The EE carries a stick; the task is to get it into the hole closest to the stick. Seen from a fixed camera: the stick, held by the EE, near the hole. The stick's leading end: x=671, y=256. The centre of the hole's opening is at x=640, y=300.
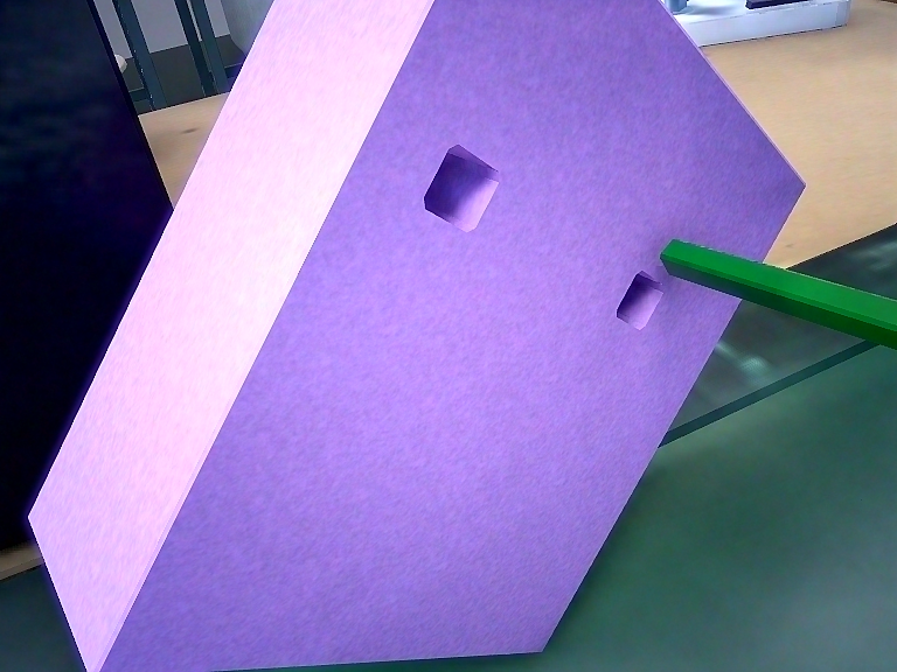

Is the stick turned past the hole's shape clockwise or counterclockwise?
clockwise
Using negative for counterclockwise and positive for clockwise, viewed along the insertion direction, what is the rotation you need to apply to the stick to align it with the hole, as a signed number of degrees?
-19°
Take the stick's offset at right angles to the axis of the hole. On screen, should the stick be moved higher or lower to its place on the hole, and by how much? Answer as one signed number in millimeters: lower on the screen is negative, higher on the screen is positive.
-9.0 mm
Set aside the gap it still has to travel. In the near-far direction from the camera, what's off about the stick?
It's too near the camera.
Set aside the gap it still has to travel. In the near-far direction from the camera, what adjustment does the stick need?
Move it farther from the camera.
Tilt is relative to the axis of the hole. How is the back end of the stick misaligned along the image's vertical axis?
Tilted up
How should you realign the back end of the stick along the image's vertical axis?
Tilt it down
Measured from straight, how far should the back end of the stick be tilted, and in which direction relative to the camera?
8°, away from the camera
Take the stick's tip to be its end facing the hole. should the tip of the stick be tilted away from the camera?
no
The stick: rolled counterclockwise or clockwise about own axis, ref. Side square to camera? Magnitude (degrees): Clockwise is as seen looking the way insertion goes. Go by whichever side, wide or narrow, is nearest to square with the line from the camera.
30° clockwise
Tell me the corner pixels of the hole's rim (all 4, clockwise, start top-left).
x=639, y=268, x=666, y=287, x=642, y=331, x=613, y=315
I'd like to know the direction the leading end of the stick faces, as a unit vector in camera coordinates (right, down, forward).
[-0.53, -0.31, 0.79]
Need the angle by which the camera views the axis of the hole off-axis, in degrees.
57
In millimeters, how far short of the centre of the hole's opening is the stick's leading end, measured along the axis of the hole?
3.0 mm
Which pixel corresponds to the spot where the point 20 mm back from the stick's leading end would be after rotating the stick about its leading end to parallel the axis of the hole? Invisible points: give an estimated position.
x=778, y=299
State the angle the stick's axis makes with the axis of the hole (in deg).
8
